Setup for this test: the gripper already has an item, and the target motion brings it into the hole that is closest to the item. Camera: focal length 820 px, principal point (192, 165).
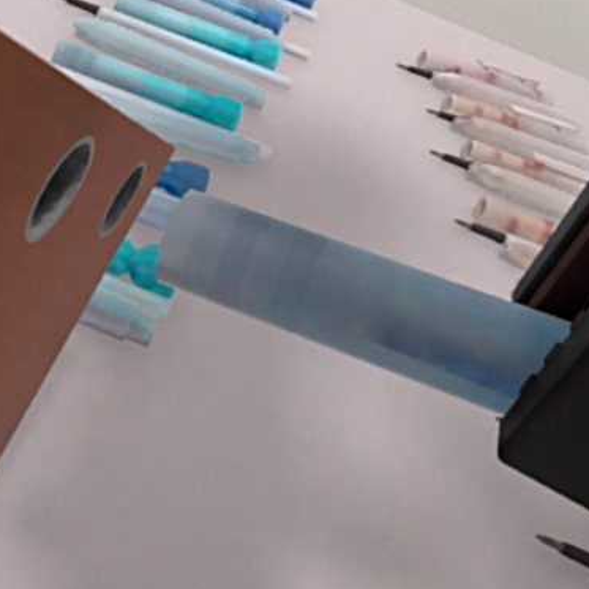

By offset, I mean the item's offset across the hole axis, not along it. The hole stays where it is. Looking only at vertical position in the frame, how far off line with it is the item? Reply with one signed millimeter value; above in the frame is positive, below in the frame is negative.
+2.0 mm

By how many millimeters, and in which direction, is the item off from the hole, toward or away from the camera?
1.6 mm toward the camera

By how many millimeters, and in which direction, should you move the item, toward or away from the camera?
1.6 mm away from the camera

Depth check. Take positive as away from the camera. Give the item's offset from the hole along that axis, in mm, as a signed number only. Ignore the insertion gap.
-1.6

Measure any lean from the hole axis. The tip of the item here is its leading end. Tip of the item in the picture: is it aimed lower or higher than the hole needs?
lower

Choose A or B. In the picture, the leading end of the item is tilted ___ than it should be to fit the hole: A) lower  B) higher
A

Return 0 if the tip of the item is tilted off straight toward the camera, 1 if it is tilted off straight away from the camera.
1
